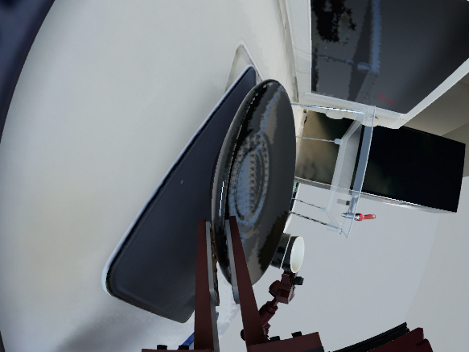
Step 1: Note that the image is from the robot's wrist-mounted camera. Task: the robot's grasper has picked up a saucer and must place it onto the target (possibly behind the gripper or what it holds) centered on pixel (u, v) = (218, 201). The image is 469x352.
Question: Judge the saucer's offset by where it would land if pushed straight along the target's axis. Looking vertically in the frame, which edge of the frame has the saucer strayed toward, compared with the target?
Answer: The top edge
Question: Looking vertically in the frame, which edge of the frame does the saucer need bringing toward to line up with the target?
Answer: The bottom edge
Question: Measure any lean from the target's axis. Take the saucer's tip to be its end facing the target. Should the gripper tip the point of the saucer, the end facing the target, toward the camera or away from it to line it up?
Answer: Toward the camera
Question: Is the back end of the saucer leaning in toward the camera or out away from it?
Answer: toward
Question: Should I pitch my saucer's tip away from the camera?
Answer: No.
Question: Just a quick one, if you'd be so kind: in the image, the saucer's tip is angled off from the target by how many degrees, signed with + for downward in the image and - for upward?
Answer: +5°
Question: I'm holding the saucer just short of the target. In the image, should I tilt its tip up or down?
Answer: Up
